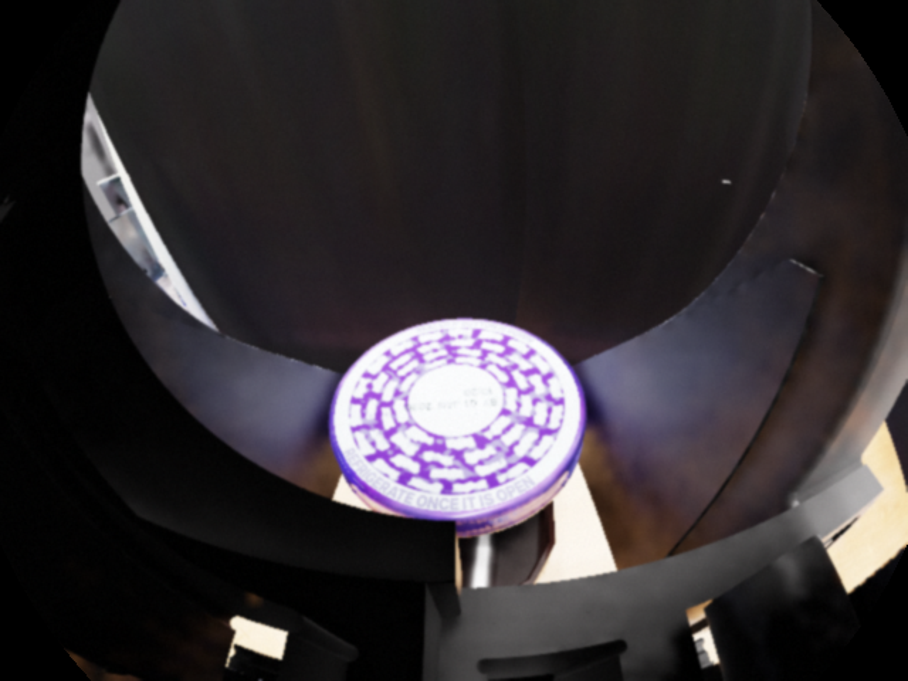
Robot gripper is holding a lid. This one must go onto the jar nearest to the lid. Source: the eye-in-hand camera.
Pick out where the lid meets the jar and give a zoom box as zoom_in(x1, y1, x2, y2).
zoom_in(150, 141, 690, 681)
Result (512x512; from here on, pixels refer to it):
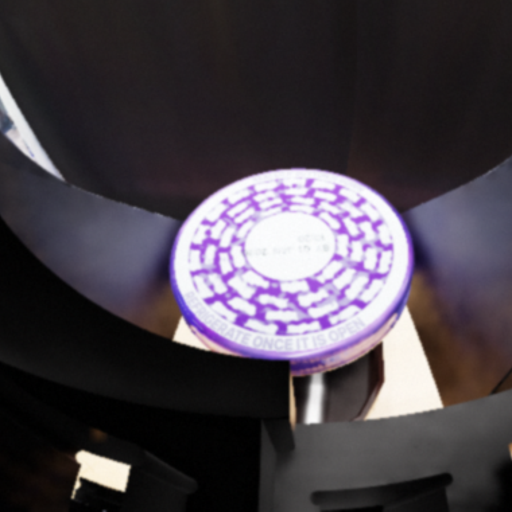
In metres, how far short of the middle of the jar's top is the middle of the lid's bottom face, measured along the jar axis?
Hard to tell when looking along the axis: roughly 0.0310 to 0.0440 m. A look from the side would settle it.
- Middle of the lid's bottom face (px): (291, 262)
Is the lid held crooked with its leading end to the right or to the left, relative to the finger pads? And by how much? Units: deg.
Right, 1°
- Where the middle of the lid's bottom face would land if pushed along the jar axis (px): (296, 307)
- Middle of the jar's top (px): (302, 363)
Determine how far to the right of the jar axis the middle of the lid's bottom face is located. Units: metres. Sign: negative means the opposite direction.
-0.0001
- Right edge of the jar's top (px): (385, 351)
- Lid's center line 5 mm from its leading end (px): (290, 250)
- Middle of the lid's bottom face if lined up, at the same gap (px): (299, 337)
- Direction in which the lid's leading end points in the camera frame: [0.07, 0.77, 0.63]
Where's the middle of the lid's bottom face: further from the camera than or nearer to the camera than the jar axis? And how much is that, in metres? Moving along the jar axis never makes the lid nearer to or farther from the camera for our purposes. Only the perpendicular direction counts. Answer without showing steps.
Further, 0.0220 m
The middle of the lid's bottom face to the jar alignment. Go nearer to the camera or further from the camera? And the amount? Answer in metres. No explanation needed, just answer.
Nearer, 0.0220 m
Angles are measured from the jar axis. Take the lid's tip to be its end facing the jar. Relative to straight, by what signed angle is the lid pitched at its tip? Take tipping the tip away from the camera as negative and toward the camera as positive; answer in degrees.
+10°
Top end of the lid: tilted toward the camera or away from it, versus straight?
Away
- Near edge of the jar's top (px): (310, 445)
